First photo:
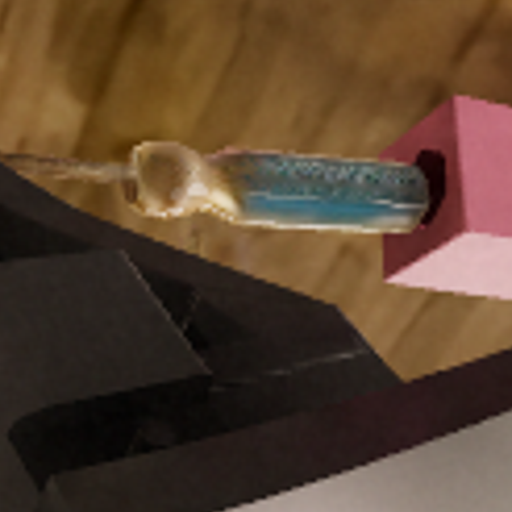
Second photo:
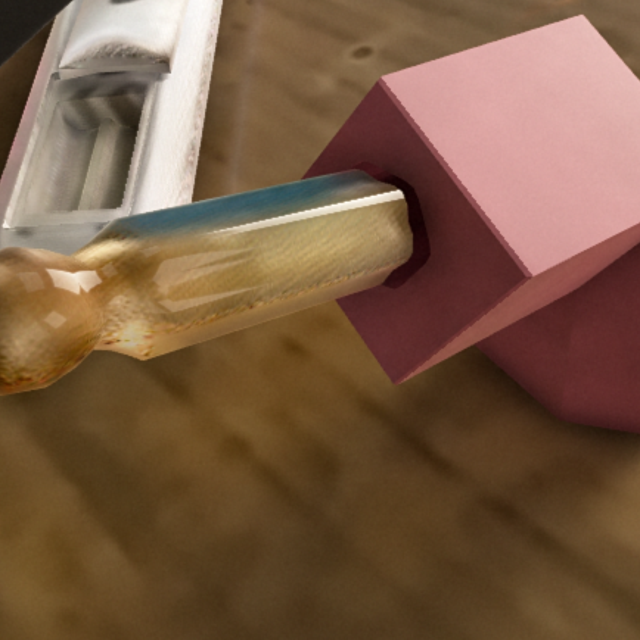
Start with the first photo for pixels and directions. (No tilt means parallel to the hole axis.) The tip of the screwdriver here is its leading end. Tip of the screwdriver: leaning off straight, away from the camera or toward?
Away

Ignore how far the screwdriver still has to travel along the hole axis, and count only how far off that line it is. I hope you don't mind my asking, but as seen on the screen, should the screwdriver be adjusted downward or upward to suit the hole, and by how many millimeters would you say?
Upward, 2 mm

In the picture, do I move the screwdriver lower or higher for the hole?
Move it higher in the picture.

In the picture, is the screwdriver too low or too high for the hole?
It's too low in the picture.

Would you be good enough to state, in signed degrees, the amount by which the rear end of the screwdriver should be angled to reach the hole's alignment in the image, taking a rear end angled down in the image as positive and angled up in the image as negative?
-5.9°
